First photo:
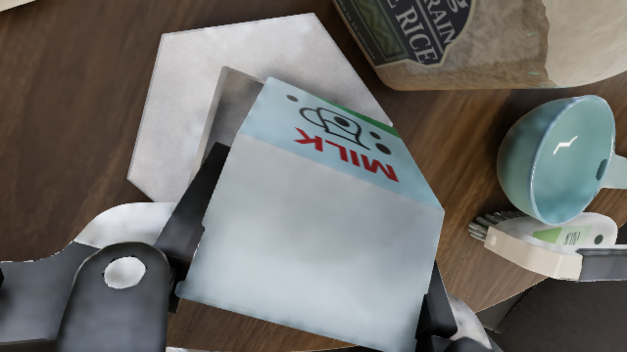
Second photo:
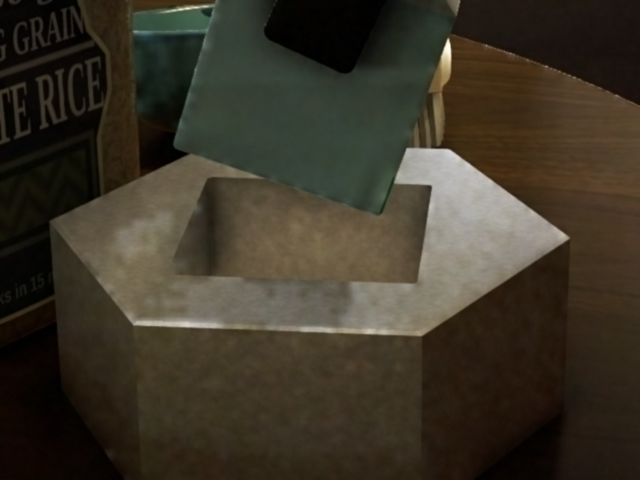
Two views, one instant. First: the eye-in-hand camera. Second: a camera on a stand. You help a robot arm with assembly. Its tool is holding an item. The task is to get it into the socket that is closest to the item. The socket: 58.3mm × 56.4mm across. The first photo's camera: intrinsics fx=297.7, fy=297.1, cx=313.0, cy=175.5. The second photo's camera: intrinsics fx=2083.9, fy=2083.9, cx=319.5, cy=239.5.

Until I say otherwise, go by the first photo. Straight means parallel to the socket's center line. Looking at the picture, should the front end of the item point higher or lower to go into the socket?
lower

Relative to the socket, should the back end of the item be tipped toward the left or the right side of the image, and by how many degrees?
Toward the right side, 11 degrees

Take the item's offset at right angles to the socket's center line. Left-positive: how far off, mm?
-16.1 mm

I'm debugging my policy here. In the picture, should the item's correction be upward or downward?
Upward

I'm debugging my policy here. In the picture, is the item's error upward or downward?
Downward

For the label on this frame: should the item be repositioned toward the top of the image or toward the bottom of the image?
Top
